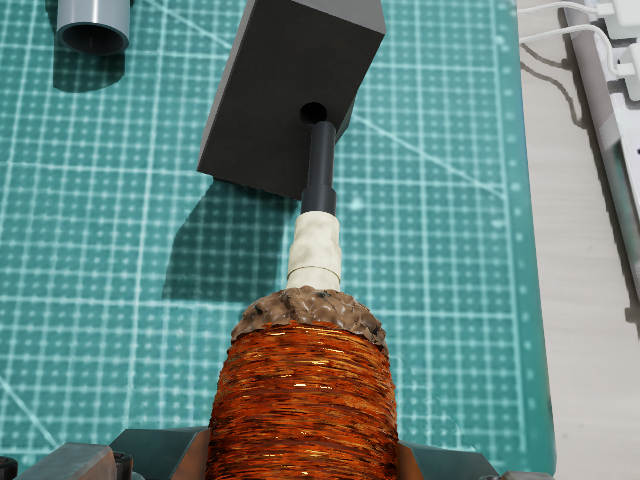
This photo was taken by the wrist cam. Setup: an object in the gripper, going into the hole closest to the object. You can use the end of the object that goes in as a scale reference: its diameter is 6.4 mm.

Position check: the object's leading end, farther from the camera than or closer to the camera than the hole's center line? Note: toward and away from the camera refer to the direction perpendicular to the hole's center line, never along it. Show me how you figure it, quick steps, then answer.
Leading end at x=323, y=127, hole at x=313, y=114
Gap along the axis ≈ 2.4 mm
Pushed straight in, it lands at x=323, y=122
Its miss has a component of 8.5 px farther from the camera
Scale that way ≈ 3.11 px/mm
Offset = 8.5 / 3.11 = 2.7 mm
So: Farther
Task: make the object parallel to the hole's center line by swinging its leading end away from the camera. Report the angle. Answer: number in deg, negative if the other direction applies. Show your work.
If it were straight, the object would be seen about 34° from end-on
It's seen about 47° from end-on
Its rear end leans 47 - 34 = 13° farther from the camera, so its leading end points closer to the camera
So: 13
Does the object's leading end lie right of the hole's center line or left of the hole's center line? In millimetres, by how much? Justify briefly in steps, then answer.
Leading end at x=323, y=127, hole at x=313, y=114
Gap along the axis ≈ 2.4 mm
Pushed straight in, it lands at x=323, y=122
Its miss has a component of 10.1 px right
Scale that way ≈ 3.68 px/mm
Offset = 10.1 / 3.68 = 2.7 mm
So: Right, 2.7 mm
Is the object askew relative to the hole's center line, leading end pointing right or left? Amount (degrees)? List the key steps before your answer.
Leading end at x=323, y=127
50 mm back along its center line: x=313, y=287
If it were straight, that would be at x=329, y=257
The difference has a component of 18.0 px left
At about 4.45 px/mm, that's 18.0 / 4.45 = 4.0 mm
Its rear end leans asin(4.0 / 50) = 5° that way, so its leading end points right
So: Right, 5°
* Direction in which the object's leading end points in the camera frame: [0.05, -0.83, 0.56]
